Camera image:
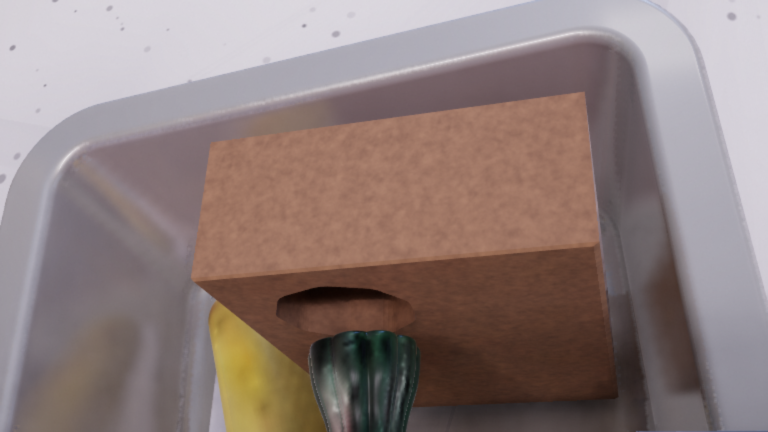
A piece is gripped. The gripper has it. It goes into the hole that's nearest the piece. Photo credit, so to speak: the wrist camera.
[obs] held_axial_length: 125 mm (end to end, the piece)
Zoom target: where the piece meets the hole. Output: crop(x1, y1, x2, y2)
crop(190, 82, 540, 432)
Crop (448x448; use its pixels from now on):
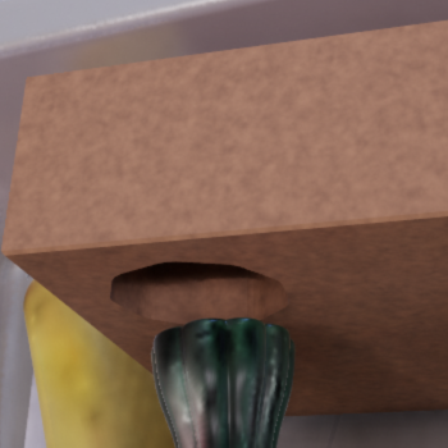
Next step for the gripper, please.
Move the piece 4 mm to the left and 2 mm toward the viewer. Then guide it straight in.
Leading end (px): [224, 336]
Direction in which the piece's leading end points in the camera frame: [0.02, -0.89, 0.46]
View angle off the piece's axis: 72°
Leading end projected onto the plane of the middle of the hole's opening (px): [225, 302]
